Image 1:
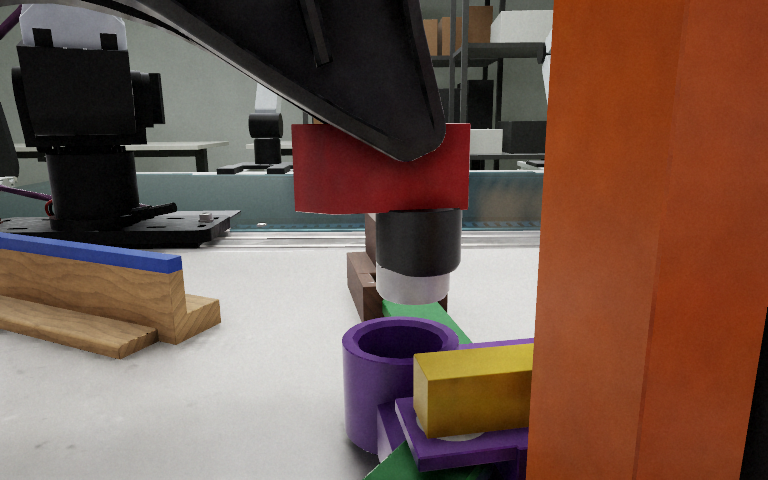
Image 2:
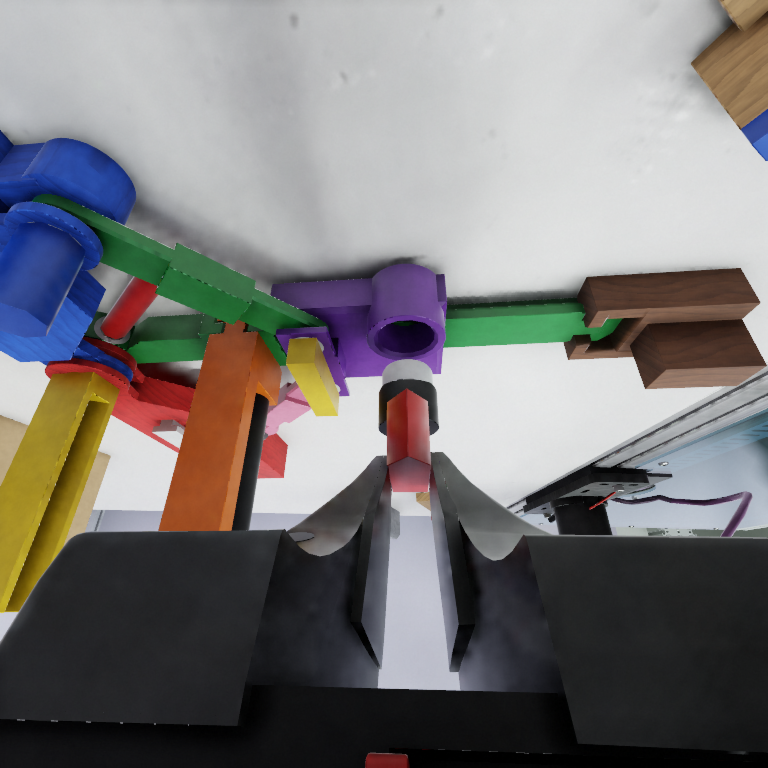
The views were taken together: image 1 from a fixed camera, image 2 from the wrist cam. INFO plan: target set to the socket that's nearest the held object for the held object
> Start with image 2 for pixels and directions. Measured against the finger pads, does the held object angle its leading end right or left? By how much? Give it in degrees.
0°

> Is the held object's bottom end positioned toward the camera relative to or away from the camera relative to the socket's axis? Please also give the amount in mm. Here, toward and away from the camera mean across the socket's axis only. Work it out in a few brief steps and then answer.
Image 2: leading end at (407, 370), socket at (406, 340)
Image 1: leading end at (412, 294), socket at (400, 337)
Let g be the gap along the axis, d the offset away from image 2's camera, and s the offset to the right in image 2
s ≈ 0.1 mm
In image 2 it looks 12.7 mm out along the axis: 0.82 g + 0.57 d = 12.7
In image 1 it looks 3.6 mm across the axis (right is positive): 0.98 d - 0.19 s = 3.6
Solving: g = 12.9 mm, d = 3.7 mm
So: 3.7 mm away

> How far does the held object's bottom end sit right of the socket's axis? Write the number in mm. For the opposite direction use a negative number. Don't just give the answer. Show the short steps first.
Leading end at (407, 370), socket at (406, 340)
Gap along the axis ≈ 13.0 mm
Pushed straight in, it lands at (406, 345)
Its miss has a component of 0.2 px right
Scale that way ≈ 2.3 px/mm
Offset = 0.2 / 2.3 = 0.1 mm
So: 0.1

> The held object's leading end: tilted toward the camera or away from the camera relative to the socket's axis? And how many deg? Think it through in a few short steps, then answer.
If it were straight, the held object would be seen about 60° from end-on
It's seen about 60° from end-on
Its tail end leans 60 - 60 = 0°
So: 0°
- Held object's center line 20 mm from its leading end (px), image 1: (413, 226)
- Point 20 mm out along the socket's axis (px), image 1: (400, 271)
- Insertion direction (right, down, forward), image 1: [0.01, 0.98, 0.22]
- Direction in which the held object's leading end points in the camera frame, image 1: [0.01, 0.97, 0.23]
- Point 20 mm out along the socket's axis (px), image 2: (407, 380)
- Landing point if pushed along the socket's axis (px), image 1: (412, 336)

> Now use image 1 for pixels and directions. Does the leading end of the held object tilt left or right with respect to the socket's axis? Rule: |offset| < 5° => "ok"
ok

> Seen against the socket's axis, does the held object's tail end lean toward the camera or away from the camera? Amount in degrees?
0°
